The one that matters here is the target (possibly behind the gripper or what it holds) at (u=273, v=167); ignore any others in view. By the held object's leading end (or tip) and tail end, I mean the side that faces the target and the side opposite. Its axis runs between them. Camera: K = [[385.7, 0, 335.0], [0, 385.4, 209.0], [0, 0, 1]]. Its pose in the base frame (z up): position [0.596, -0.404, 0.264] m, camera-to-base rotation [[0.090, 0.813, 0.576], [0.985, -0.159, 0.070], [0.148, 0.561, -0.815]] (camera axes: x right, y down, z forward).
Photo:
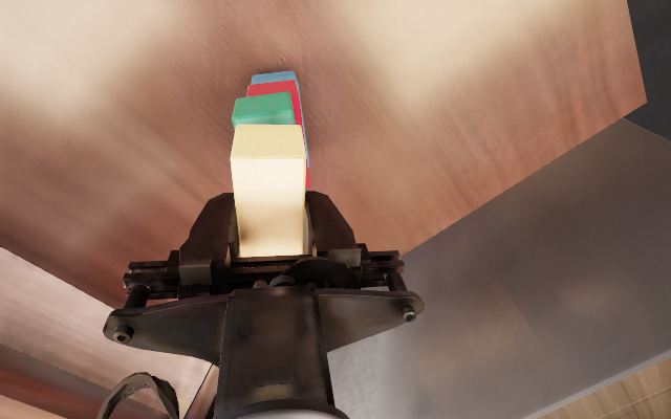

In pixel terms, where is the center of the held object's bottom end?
[270, 181]

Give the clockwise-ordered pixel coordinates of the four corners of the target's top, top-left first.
[230, 117], [293, 108], [309, 210], [256, 218]

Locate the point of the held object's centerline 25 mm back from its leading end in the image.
[271, 213]

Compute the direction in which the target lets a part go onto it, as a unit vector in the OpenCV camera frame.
[-0.15, -0.56, 0.81]

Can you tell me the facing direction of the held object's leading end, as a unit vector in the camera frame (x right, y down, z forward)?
[-0.15, -0.61, 0.78]

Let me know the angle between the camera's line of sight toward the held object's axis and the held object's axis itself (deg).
34 degrees

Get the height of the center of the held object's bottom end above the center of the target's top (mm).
15 mm

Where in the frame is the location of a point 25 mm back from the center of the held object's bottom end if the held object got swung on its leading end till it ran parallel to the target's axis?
[271, 210]

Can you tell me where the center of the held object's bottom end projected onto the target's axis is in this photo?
[274, 182]

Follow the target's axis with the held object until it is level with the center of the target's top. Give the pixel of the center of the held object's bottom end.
[270, 167]

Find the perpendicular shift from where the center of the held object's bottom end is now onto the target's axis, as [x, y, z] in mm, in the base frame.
[0.8, 1.6, 0.0]

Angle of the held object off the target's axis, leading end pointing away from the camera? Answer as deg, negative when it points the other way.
-4

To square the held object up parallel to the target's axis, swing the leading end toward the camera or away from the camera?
Away

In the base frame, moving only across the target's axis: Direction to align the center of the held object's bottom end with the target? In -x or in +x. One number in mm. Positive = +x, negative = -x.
1

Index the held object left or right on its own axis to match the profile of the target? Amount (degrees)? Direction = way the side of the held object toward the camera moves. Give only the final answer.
Left, 9 degrees

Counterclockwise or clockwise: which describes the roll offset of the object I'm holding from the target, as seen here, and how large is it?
Clockwise, 9°.

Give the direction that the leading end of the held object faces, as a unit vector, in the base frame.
[-0.07, 0.00, -1.00]

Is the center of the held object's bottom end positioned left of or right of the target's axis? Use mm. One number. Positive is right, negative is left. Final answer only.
-2

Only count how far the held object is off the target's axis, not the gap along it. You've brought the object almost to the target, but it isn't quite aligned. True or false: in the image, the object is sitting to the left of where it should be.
True

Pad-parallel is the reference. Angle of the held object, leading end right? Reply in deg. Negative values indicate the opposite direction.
0
